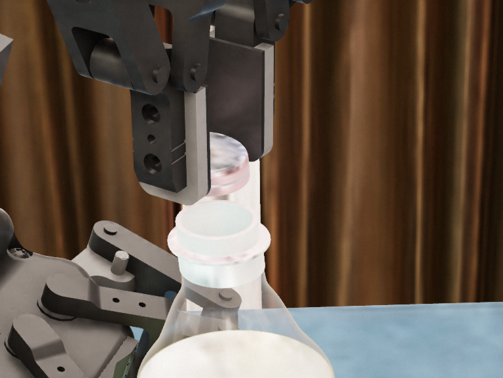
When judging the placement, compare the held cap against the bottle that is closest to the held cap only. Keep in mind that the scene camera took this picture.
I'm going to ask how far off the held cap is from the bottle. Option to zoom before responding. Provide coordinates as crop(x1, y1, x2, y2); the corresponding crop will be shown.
crop(100, 60, 310, 270)
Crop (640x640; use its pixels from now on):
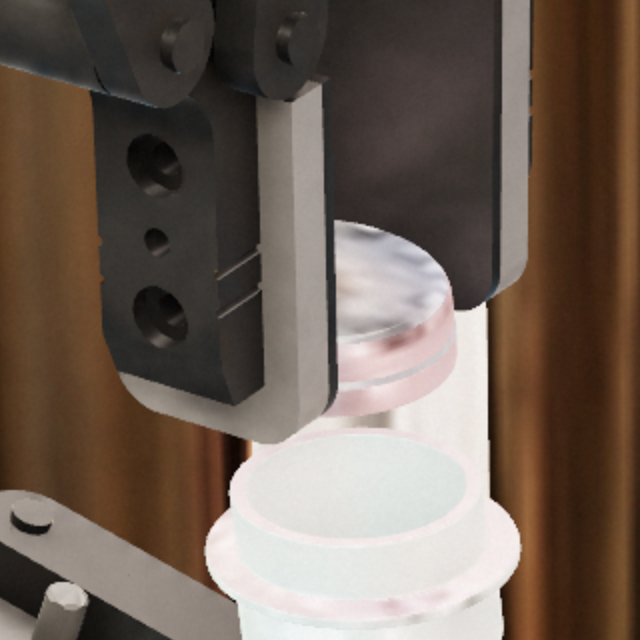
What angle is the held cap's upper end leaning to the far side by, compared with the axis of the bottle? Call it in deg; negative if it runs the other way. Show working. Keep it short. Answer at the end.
Leading end at (315, 349)
10 mm back along its center line: (320, 261)
If it were straight, that would be at (312, 259)
The difference has a component of 1.3 px to the near side
At about 4.48 px/mm, that's 1.3 / 4.48 = 0.3 mm
Its upper end leans asin(0.3 / 10) = 2° that way, so its leading end points to the far side
Final answer: -2
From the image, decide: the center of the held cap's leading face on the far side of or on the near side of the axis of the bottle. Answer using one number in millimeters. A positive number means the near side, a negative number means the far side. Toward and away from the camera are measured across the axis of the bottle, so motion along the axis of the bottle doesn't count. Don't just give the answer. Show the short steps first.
Leading end at (315, 349), bottle at (355, 483)
Gap along the axis ≈ 6.4 mm
Pushed straight on, it lands at (317, 405)
Its miss has a component of 79.8 px to the far side
Scale that way ≈ 4.76 px/mm
Offset = 79.8 / 4.76 = 16.8 mm
Final answer: -16.8
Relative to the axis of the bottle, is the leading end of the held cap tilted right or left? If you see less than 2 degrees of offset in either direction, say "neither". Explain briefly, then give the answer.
Leading end at (315, 349)
10 mm back along its center line: (320, 261)
If it were straight, that would be at (312, 259)
The difference has a component of 7.4 px right
At about 10.08 px/mm, that's 7.4 / 10.08 = 0.7 mm
Its upper end leans asin(0.7 / 10) = 4° that way, so its leading end points left
Final answer: Left
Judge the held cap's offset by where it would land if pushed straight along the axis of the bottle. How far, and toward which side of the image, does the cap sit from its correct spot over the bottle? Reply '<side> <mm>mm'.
left 3.5mm
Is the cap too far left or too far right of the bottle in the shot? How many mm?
Left, 3.5 mm
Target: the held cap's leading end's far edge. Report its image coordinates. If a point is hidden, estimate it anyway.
(314, 282)
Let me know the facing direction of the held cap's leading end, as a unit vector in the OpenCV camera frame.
[-0.06, 0.87, 0.49]
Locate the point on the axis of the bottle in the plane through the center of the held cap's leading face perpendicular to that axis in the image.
(354, 426)
